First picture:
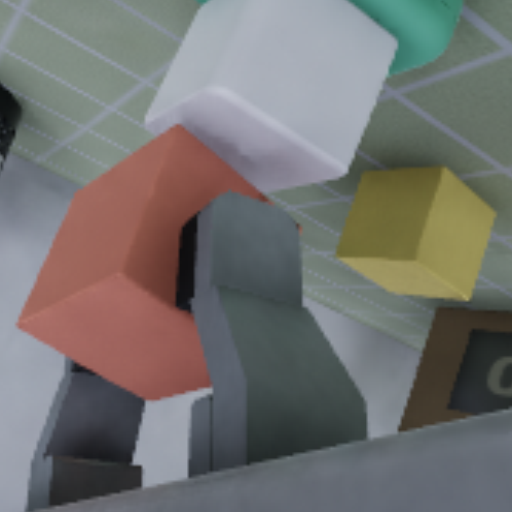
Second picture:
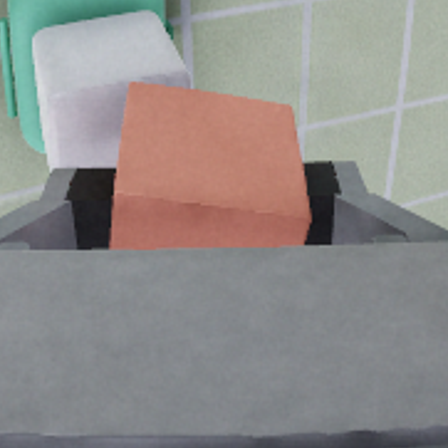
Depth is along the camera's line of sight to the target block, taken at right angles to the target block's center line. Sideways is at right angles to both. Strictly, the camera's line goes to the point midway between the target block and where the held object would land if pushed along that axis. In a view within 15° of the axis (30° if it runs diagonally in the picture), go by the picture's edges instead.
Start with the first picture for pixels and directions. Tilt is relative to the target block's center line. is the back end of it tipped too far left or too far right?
right
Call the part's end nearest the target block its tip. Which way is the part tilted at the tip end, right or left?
Left
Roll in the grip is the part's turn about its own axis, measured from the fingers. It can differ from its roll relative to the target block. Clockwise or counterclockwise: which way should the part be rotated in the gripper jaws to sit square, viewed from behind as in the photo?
Counterclockwise
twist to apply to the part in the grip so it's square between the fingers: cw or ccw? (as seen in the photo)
ccw
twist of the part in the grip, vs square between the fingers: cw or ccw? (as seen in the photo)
cw
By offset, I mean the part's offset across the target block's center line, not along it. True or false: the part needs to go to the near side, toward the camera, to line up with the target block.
True
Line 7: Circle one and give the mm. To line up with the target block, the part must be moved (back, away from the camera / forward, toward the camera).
Forward, toward the camera, 13 mm
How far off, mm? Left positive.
6 mm
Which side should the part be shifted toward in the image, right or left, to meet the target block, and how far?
Right, 6 mm
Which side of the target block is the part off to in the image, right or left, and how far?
Left, 6 mm
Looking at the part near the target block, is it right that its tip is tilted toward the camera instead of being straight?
No
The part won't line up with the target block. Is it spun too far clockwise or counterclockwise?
It's spun 8° too far clockwise.
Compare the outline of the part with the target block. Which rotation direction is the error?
Clockwise
